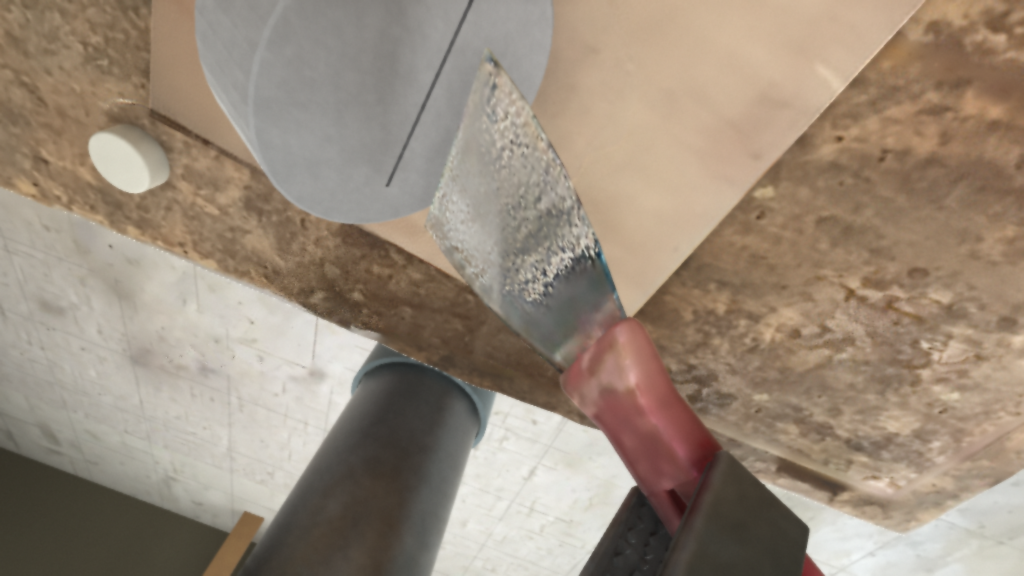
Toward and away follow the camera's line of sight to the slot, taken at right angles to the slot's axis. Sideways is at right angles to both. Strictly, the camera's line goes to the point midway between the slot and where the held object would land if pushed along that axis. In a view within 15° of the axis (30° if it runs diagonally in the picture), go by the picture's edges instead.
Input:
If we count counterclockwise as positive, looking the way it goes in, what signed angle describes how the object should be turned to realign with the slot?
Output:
-14.4°
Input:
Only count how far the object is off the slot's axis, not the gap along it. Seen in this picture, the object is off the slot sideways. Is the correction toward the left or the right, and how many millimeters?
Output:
Toward the right, 5.8 mm
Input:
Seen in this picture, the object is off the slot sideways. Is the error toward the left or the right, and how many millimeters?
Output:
Toward the left, 5.8 mm
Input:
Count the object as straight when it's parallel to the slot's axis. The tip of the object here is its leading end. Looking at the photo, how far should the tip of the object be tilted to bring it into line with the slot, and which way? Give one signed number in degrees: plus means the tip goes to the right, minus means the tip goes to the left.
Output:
-4.8°
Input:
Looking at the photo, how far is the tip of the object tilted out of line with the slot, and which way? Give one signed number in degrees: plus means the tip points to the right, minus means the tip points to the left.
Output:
4.8°
